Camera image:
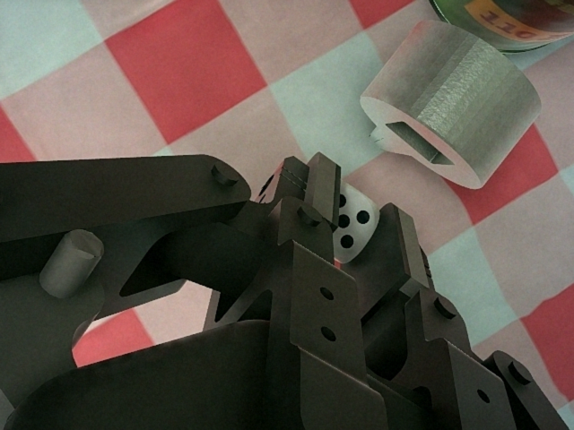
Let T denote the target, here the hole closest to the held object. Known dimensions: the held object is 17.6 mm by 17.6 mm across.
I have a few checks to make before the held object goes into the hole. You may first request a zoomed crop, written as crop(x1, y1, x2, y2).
crop(230, 20, 460, 250)
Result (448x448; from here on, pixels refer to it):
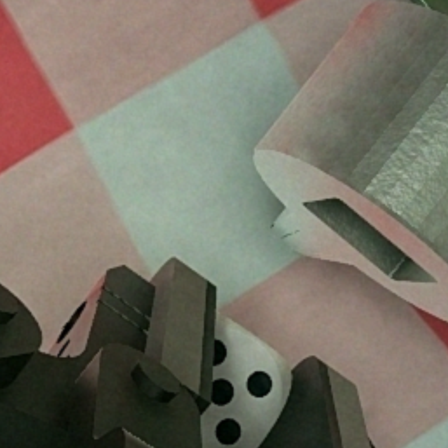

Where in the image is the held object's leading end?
[238, 334]

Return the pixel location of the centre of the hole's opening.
[367, 241]

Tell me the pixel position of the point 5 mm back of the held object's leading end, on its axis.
[218, 365]

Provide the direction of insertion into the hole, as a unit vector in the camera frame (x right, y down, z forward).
[0.62, -0.79, -0.01]

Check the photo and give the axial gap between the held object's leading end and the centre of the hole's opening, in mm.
24 mm

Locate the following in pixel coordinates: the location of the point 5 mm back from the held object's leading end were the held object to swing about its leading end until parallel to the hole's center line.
[216, 363]

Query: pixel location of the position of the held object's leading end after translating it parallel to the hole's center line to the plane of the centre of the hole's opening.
[345, 198]

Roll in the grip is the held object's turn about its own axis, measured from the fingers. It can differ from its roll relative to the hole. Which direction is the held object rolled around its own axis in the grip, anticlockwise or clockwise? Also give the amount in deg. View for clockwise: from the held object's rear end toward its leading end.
anticlockwise, 1°

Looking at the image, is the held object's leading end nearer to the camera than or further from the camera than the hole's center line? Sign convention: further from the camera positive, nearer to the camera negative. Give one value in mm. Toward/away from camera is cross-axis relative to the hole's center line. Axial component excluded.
-13

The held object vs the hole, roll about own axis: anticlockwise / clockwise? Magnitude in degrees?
clockwise, 1°

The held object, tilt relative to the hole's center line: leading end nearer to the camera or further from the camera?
further

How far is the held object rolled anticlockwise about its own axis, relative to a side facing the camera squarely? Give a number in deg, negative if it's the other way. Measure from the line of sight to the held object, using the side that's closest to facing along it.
-14

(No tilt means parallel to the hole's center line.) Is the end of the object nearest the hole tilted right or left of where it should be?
left

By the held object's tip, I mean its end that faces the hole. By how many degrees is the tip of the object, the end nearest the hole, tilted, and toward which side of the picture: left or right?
5° to the left

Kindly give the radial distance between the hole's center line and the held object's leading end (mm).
15 mm

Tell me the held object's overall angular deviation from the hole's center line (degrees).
6°
